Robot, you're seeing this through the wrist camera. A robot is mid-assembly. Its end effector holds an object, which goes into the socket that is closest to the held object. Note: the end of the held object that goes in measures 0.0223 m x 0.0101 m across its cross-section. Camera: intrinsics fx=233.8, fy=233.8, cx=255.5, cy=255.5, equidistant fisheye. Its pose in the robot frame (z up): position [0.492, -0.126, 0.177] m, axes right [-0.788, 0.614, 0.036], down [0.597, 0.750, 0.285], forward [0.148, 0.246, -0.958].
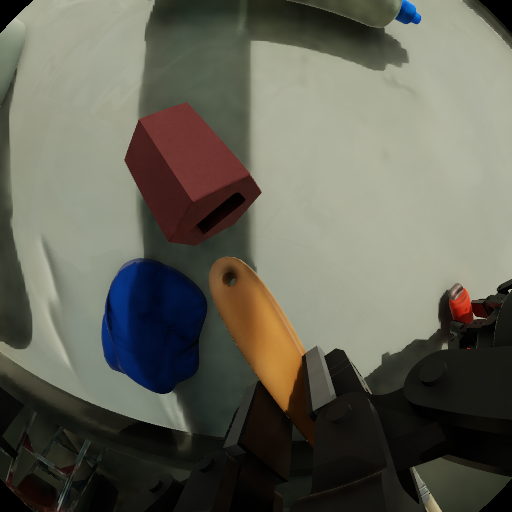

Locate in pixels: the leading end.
[220, 261]
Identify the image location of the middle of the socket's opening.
[218, 215]
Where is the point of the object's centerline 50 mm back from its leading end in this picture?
[281, 361]
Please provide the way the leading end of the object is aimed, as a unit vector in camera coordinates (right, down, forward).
[-0.50, -0.74, 0.44]
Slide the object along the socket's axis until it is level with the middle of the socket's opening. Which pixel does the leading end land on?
[199, 229]
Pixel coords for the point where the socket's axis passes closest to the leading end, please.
[241, 246]
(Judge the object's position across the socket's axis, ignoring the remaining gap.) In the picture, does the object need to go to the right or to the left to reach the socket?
It needs to go to the right.
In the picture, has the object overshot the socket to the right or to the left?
It has overshot to the left.
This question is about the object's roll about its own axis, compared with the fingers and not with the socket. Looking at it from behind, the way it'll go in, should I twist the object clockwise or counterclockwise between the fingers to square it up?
counterclockwise
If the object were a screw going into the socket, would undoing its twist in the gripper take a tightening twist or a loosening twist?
It would take a loosening twist of 5 degrees.
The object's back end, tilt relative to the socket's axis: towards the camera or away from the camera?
Towards
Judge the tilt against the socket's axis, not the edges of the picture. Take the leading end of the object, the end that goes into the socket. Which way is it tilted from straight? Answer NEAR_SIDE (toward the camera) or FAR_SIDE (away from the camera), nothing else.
FAR_SIDE
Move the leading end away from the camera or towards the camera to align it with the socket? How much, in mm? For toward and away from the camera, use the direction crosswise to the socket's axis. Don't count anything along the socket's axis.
Towards, 1.3 mm
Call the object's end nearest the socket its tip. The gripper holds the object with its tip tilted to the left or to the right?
The tip is tilted to the right.
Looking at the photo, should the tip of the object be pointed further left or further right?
It should be pointed further left.
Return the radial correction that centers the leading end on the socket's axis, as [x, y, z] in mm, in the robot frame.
[-11.3, 0.5, -1.2]
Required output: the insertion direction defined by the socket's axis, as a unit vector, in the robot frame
[0.00, -0.92, -0.39]
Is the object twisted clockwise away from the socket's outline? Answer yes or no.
Yes
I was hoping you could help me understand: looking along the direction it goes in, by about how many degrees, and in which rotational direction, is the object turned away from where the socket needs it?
7° clockwise
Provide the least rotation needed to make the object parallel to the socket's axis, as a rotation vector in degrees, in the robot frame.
[-18, 0, -1]
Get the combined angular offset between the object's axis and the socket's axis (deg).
18 degrees
